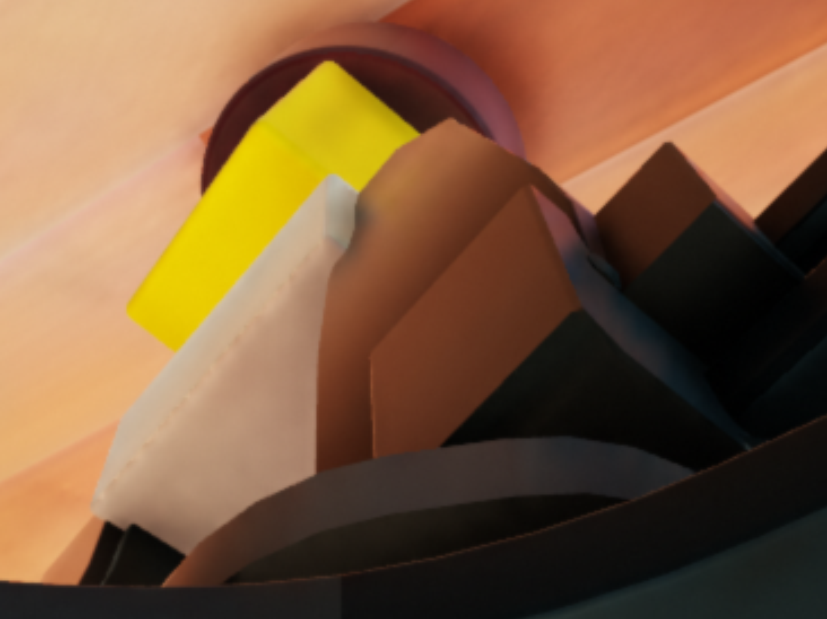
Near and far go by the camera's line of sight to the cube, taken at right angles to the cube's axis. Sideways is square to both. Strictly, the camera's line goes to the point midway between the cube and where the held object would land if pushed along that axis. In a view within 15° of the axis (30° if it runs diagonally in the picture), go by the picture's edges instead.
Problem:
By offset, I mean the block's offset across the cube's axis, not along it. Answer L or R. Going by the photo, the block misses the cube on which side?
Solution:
R

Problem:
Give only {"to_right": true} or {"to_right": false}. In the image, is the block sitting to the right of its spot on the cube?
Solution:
{"to_right": true}

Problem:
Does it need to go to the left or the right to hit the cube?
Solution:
left

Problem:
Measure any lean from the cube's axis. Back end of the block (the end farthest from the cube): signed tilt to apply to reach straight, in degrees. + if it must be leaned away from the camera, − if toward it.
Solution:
7.1°

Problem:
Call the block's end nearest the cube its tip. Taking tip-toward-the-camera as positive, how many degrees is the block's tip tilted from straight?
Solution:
-7.1 degrees

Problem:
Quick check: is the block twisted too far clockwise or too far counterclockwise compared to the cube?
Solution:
clockwise

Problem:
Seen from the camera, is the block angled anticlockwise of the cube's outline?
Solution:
No

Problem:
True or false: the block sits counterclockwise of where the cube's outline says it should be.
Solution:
False.

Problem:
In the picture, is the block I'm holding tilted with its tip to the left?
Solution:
Yes

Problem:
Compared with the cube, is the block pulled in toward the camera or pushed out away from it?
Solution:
Pulled in
